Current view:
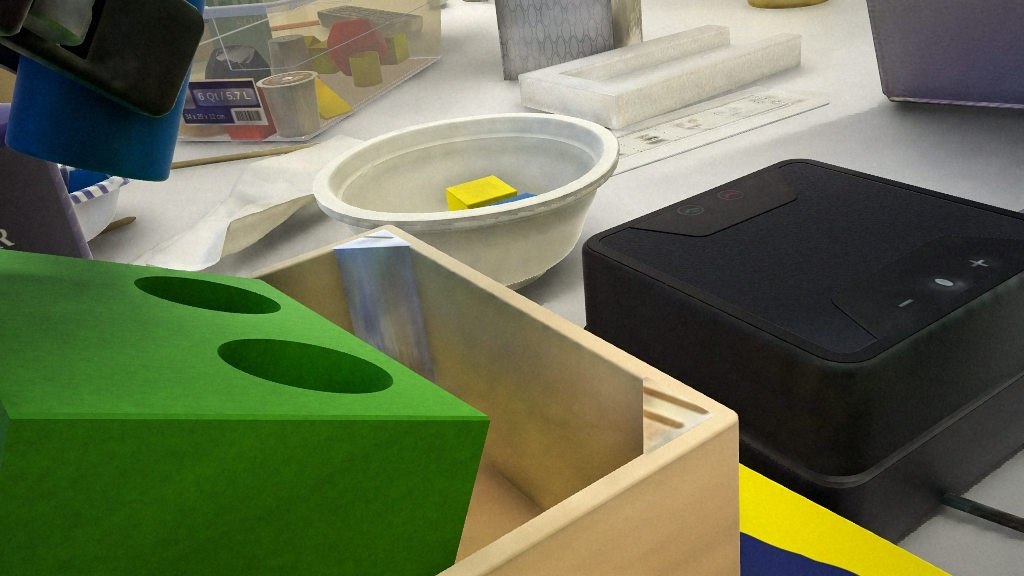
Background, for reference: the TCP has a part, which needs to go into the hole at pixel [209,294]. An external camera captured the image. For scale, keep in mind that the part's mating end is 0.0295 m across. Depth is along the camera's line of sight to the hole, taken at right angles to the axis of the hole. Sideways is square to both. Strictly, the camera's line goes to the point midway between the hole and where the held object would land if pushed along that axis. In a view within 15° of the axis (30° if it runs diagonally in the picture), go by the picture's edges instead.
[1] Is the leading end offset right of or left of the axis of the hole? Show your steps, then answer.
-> Leading end at (89, 164), hole at (209, 294)
Gap along the axis ≈ 22.1 mm
Pushed straight in, it lands at (69, 272)
Its miss has a component of 142.1 px left
Scale that way ≈ 5.24 px/mm
Offset = 142.1 / 5.24 = 27.1 mm
Final answer: left
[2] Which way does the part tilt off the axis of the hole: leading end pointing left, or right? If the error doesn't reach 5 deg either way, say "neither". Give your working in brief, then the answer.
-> Leading end at (89, 164)
10 mm back along its center line: (99, 114)
If it were straight, that would be at (98, 114)
The difference has a component of 0.8 px right
At about 5.72 px/mm, that's 0.8 / 5.72 = 0.1 mm
Its rear end leans asin(0.1 / 10) = 1° that way, so its leading end points left
Final answer: neither
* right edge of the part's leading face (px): (168, 182)
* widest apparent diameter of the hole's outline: 149 px
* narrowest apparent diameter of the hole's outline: 28 px
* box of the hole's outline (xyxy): [134, 276, 280, 314]
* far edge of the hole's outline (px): (207, 280)
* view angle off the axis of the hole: 78 deg
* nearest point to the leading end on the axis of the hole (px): (230, 194)
